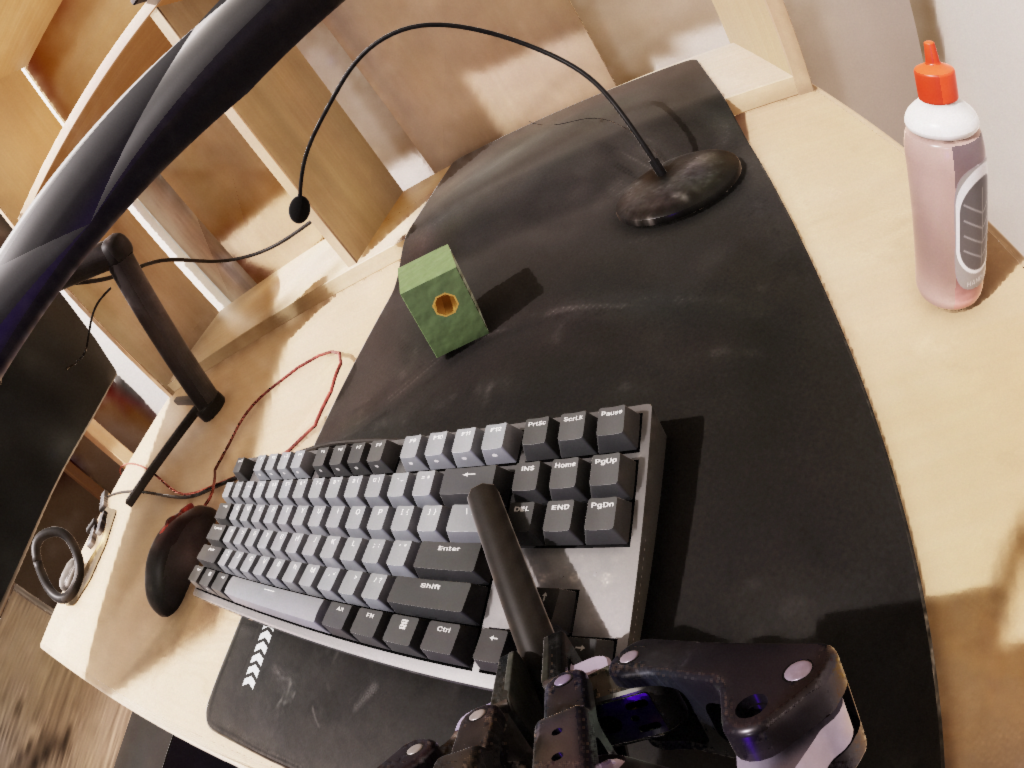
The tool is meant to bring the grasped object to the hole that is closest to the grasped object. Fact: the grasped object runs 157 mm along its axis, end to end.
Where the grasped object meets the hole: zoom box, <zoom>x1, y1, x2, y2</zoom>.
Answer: <zoom>270, 240, 710, 680</zoom>
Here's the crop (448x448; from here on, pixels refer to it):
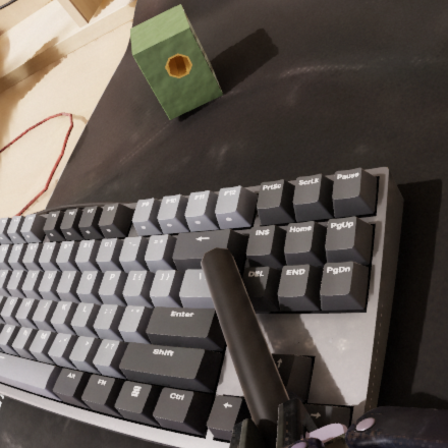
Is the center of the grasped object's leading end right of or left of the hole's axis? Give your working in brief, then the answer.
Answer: Leading end at (216, 257), hole at (178, 66)
Gap along the axis ≈ 185.6 mm
Pushed straight in, it lands at (170, 73)
Its miss has a component of 10.0 px left
Scale that way ≈ 1.38 px/mm
Offset = 10.0 / 1.38 = 7.2 mm
So: Left
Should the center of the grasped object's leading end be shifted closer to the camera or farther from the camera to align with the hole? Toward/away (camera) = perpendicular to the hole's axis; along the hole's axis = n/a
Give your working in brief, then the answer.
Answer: Leading end at (216, 257), hole at (178, 66)
Gap along the axis ≈ 185.6 mm
Pushed straight in, it lands at (170, 73)
Its miss has a component of 5.4 px farther from the camera
Scale that way ≈ 1.23 px/mm
Offset = 5.4 / 1.23 = 4.4 mm
So: Closer
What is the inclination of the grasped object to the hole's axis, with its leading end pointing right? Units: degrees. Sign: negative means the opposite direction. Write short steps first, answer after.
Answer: Leading end at (216, 257)
50 mm back along its center line: (248, 347)
If it were straight, that would be at (240, 348)
The difference has a component of 7.6 px right
At about 2.63 px/mm, that's 7.6 / 2.63 = 2.9 mm
Its rear end leans asin(2.9 / 50) = 3° that way, so its leading end points left
So: -3
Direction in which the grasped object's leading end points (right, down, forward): [-0.28, -0.54, 0.79]
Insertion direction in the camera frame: [-0.22, -0.55, 0.81]
